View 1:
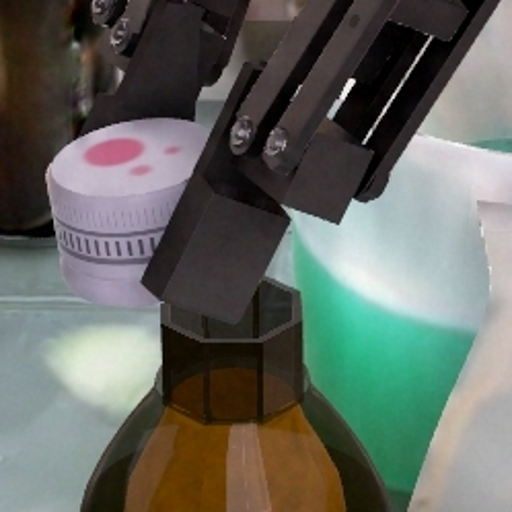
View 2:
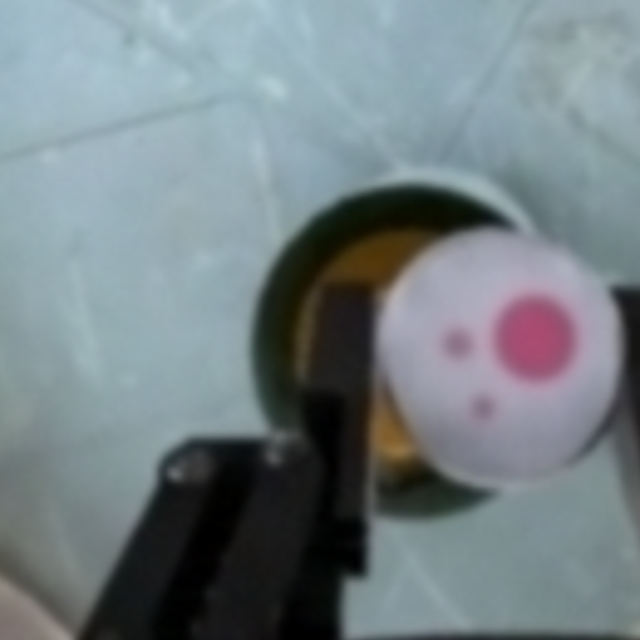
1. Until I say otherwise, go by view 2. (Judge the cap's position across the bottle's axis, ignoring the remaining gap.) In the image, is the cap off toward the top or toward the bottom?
Top
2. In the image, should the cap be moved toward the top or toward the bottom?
Bottom
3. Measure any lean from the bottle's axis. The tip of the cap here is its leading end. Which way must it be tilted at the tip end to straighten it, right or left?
right
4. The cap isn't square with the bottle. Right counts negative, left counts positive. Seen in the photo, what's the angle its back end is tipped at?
-4.0°
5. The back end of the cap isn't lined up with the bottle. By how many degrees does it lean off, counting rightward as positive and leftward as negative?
+4.0°
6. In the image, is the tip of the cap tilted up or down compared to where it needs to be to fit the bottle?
down
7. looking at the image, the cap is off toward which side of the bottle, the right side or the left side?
the right side
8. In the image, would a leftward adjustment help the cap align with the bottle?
Yes
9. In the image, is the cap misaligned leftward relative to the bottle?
No
